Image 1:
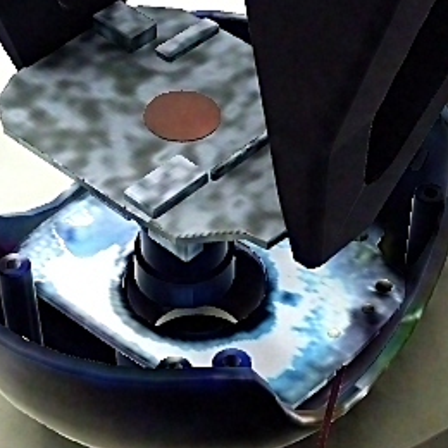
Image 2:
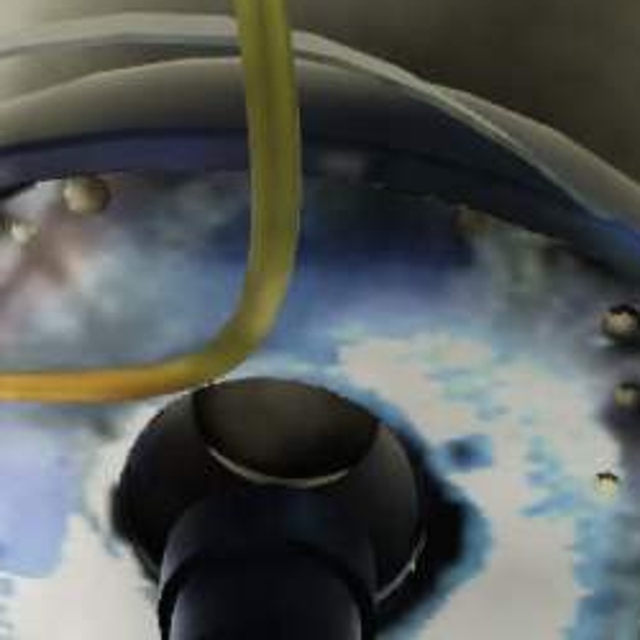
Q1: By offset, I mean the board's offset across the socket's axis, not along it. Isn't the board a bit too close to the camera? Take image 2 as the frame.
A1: No
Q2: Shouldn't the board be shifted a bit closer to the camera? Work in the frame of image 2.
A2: Yes
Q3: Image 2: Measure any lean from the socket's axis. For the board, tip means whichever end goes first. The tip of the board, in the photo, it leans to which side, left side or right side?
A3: left
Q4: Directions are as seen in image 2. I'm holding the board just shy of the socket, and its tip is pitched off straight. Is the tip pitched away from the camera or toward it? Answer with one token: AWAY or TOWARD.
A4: TOWARD
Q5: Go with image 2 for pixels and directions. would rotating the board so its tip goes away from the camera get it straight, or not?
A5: yes
